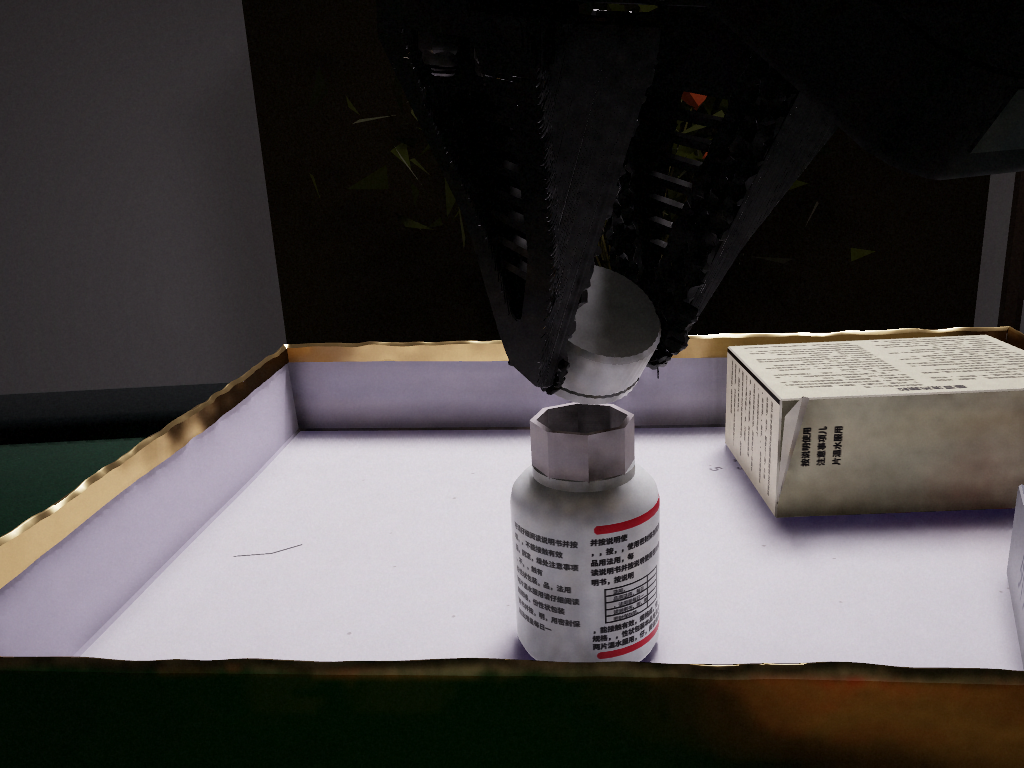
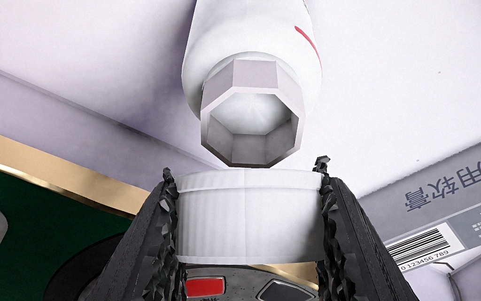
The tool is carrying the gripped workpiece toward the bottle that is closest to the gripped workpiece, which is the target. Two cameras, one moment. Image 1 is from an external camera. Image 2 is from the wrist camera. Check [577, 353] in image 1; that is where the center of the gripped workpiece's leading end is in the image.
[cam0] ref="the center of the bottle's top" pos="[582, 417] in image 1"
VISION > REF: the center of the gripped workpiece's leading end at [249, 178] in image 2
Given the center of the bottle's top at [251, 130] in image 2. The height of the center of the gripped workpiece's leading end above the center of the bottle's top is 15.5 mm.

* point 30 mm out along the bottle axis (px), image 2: [252, 240]

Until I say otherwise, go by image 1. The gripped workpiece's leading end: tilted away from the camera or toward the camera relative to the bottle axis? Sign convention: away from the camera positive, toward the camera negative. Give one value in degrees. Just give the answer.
34

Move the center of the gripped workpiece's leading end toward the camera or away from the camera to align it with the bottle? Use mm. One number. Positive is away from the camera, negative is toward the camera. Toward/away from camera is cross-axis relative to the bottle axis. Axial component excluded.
-0.1
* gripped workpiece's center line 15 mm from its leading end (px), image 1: [600, 309]
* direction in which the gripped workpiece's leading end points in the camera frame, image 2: [-0.01, -0.98, 0.18]
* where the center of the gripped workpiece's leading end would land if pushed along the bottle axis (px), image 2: [249, 129]

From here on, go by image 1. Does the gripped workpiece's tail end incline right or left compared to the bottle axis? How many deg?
right, 20°

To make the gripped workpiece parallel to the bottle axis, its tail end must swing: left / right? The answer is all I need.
left
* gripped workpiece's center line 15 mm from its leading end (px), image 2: [251, 257]
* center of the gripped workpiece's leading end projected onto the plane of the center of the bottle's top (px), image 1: [579, 417]
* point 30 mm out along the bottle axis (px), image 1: [578, 291]

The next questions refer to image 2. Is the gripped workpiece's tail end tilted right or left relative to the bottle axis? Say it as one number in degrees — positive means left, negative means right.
-1
